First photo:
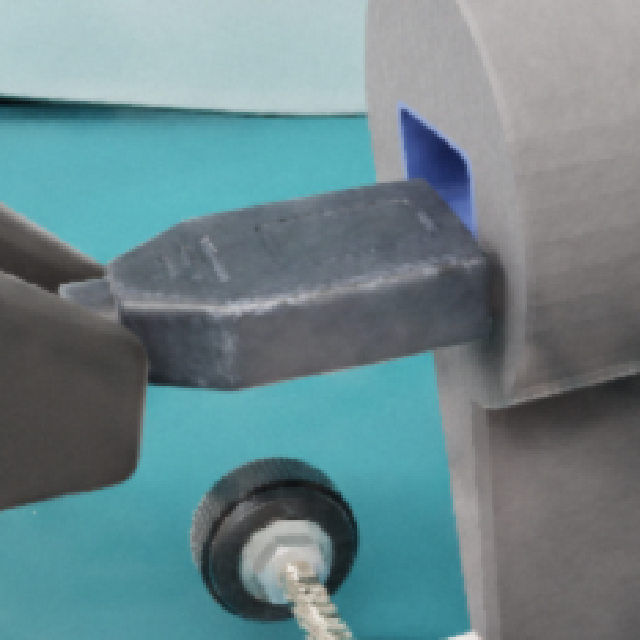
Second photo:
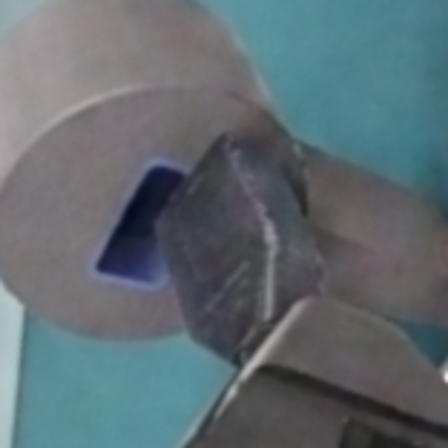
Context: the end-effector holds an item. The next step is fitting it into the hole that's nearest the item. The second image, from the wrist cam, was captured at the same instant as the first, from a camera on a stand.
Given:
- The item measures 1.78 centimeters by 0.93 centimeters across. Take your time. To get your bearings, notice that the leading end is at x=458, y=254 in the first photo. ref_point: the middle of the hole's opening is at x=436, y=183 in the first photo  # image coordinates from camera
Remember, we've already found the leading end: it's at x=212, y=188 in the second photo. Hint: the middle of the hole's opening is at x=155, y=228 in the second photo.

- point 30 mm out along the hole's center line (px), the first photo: x=118, y=246
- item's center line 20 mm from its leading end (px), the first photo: x=241, y=297
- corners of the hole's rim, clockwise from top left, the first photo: x=399, y=103, x=467, y=158, x=476, y=268, x=409, y=204
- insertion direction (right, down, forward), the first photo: [0.92, -0.23, 0.32]
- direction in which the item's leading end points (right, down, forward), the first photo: [0.92, -0.21, 0.33]
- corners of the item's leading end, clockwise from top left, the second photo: x=222, y=124, x=278, y=153, x=203, y=246, x=148, y=223
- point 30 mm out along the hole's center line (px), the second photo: x=208, y=389
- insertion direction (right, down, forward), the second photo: [-0.27, -0.66, 0.70]
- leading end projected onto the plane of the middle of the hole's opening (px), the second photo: x=209, y=182
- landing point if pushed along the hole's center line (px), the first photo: x=474, y=251
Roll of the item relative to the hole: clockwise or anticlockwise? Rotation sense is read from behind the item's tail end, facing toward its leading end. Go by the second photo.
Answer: clockwise
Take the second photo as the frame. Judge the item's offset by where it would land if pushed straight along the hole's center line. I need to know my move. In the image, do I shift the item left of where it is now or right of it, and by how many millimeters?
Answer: Left of it, 9 mm
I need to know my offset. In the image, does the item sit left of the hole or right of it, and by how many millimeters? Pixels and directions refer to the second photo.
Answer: Right of it, 9 mm
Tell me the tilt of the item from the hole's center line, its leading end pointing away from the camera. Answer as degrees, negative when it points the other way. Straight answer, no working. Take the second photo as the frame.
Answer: 1
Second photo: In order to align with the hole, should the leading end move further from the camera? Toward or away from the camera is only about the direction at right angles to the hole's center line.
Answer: yes
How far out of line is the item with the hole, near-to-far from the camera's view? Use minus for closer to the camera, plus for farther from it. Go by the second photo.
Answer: -4 mm
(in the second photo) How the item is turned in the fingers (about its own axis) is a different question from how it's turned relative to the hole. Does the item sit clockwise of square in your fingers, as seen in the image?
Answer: Yes
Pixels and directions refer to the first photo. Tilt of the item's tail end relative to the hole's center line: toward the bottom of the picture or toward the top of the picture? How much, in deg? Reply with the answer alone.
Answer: 1° up
